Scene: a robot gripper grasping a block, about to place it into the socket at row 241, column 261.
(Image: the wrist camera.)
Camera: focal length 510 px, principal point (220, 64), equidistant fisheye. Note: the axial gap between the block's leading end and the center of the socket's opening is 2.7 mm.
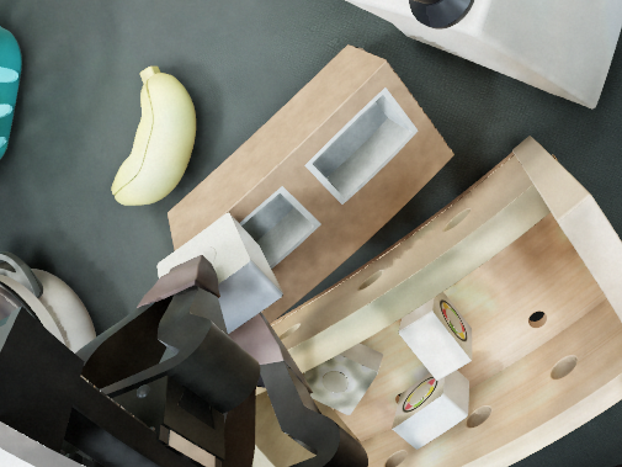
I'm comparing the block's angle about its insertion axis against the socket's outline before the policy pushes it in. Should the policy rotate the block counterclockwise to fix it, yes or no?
Yes.
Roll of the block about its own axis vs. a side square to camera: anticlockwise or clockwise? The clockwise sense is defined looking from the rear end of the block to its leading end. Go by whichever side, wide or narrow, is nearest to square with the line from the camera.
anticlockwise
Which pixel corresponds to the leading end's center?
(208, 254)
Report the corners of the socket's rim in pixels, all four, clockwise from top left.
(206, 256), (279, 192), (315, 226), (245, 286)
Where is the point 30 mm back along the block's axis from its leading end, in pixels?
(221, 297)
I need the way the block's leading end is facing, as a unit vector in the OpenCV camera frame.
[-0.18, -0.19, 0.96]
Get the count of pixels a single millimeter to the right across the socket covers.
2.4
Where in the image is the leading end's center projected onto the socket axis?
(263, 245)
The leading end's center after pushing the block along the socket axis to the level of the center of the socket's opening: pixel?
(207, 251)
